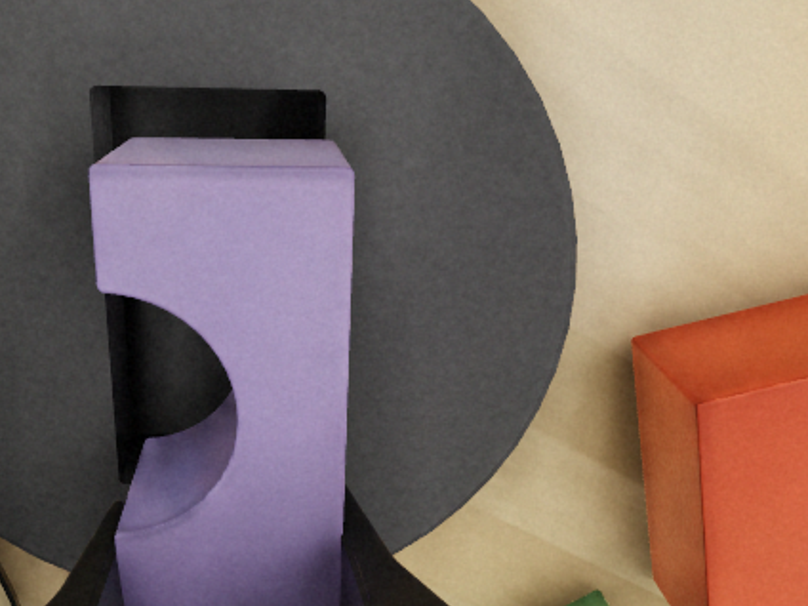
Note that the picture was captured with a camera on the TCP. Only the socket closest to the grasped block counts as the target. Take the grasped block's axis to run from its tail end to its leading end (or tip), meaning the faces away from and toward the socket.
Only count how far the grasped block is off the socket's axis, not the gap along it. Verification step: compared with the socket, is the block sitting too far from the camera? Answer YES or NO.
YES

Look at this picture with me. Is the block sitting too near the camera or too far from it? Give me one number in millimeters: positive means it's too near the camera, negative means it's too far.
-4.9 mm

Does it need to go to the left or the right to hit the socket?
left

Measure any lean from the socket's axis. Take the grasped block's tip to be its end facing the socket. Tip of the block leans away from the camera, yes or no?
Yes
